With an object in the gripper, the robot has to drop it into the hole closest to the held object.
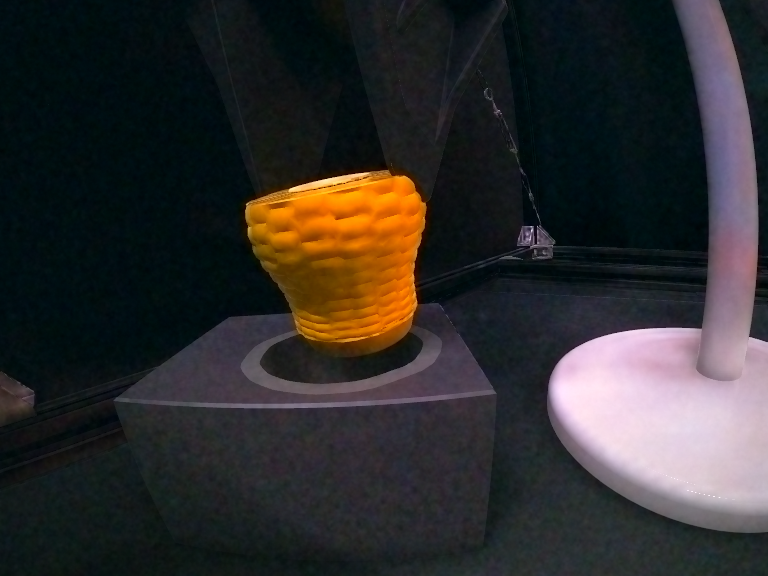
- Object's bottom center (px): [360, 330]
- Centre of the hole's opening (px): [340, 348]
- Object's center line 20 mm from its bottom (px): [343, 251]
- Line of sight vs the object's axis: 63 degrees
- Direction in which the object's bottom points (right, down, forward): [0.16, 0.92, 0.36]
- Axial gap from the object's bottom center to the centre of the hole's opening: 2.6 mm
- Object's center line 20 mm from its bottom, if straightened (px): [353, 247]
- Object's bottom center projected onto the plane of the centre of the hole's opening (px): [361, 340]
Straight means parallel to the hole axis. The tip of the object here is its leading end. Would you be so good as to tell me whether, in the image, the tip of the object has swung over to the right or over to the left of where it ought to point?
It has swung 7° over to the right.
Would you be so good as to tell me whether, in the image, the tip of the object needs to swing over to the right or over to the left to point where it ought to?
It needs to swing 7° over to the left.
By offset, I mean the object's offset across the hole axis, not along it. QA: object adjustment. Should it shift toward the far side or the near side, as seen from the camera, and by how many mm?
Near side, 4.7 mm
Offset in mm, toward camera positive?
-4.7 mm
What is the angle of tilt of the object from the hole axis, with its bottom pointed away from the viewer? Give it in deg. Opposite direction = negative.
10
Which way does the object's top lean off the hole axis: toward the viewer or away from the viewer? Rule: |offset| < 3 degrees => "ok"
Toward
